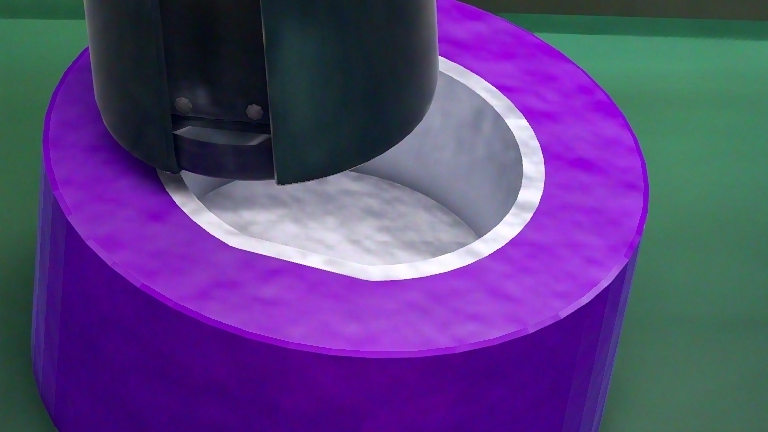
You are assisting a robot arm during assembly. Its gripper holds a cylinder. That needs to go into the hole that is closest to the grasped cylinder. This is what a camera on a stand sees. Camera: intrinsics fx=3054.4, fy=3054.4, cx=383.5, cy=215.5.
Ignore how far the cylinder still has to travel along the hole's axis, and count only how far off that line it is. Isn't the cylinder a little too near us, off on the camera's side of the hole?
No
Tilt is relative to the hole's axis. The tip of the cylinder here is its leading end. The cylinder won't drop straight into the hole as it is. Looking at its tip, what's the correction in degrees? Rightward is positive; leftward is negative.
-9°
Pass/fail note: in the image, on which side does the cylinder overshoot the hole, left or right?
Left
